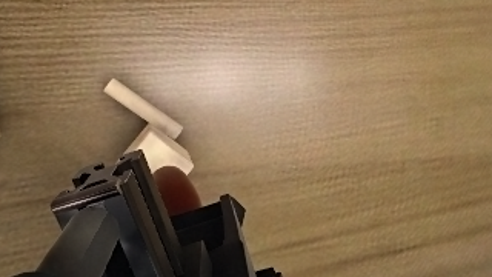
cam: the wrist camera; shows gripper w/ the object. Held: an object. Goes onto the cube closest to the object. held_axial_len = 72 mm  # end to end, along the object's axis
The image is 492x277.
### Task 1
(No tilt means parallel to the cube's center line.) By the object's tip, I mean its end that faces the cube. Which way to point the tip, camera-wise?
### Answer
Away from the camera.

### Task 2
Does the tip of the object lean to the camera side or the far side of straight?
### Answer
It leans to the camera side, by 5°.

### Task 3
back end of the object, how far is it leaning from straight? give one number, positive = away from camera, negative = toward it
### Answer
+5°

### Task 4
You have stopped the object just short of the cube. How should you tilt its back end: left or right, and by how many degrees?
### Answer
Left, 7°

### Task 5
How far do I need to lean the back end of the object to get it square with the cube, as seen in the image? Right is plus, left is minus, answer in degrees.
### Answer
-7°

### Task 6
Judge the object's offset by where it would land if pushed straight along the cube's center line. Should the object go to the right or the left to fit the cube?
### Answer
It should go to the left.

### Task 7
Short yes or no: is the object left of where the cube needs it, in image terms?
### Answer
No
